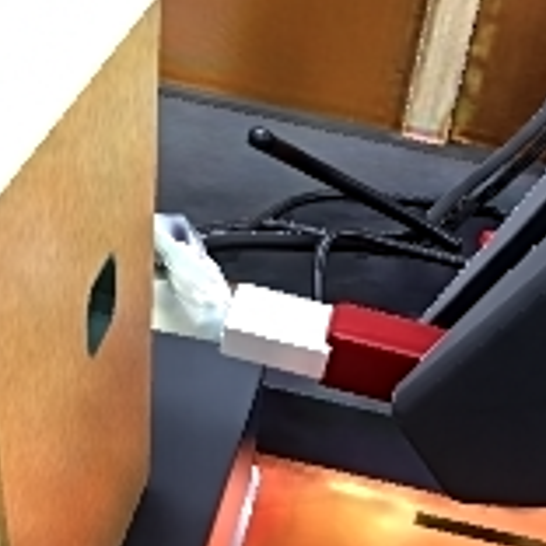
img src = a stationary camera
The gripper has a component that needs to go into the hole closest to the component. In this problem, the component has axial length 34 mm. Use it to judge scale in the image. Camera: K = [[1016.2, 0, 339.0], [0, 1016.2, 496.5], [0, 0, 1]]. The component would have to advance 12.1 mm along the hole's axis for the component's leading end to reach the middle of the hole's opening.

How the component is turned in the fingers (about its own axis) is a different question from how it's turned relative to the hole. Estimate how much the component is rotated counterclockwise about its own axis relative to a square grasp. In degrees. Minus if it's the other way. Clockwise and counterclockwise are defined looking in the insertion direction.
1
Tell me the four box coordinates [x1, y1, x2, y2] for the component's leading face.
[218, 281, 239, 354]
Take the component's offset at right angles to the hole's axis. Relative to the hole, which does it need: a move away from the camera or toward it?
toward
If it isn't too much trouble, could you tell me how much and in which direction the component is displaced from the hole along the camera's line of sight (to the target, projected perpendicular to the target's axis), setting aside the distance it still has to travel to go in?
2.0 mm away from the camera
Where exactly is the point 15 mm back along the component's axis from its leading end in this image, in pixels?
(375, 355)
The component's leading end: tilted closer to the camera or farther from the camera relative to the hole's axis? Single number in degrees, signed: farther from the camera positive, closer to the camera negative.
-2
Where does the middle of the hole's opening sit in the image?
(102, 305)
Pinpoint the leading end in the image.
(229, 317)
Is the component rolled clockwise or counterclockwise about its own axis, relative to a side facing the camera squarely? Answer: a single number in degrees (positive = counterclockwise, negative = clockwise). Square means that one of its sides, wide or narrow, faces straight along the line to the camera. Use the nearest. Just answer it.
35
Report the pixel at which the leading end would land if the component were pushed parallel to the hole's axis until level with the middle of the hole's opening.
(109, 292)
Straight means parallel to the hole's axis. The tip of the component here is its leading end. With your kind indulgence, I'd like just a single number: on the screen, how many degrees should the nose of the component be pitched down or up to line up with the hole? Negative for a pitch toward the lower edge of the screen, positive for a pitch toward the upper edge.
-3°
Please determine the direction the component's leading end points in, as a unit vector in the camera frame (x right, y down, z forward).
[-0.97, -0.24, -0.05]
